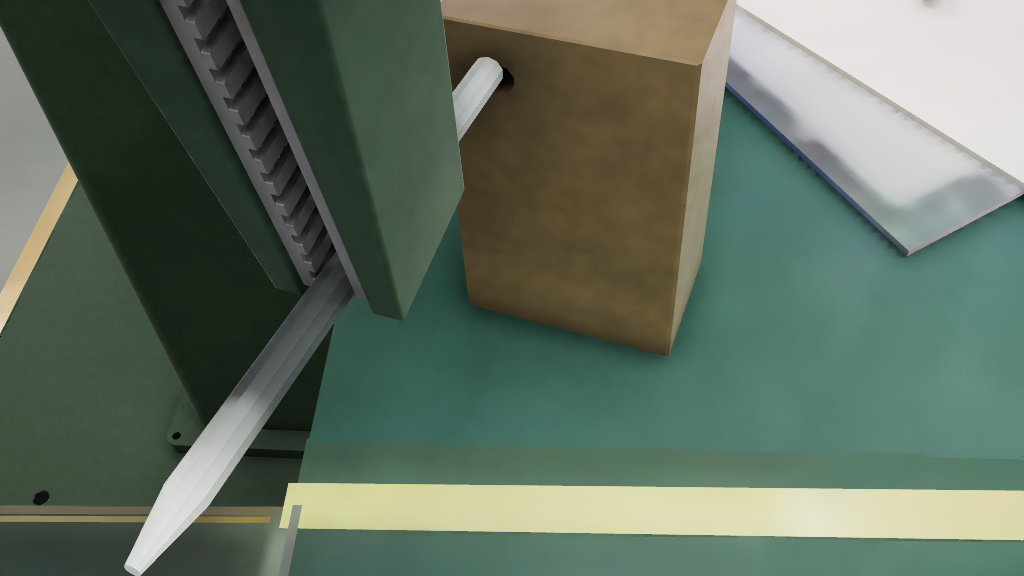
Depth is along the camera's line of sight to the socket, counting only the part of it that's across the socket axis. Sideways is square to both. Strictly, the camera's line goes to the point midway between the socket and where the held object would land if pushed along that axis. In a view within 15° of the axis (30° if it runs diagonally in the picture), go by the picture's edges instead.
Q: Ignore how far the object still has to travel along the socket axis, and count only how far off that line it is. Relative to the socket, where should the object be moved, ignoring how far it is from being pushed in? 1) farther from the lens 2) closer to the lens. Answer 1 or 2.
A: 1

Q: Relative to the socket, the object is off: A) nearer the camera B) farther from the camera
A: A

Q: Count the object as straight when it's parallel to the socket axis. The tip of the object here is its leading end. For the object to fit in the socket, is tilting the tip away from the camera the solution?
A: No

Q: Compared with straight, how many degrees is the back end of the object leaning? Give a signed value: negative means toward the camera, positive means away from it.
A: -4.9°

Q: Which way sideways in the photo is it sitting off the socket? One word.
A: left

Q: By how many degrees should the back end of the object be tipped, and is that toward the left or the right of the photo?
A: 2.4°, toward the right.
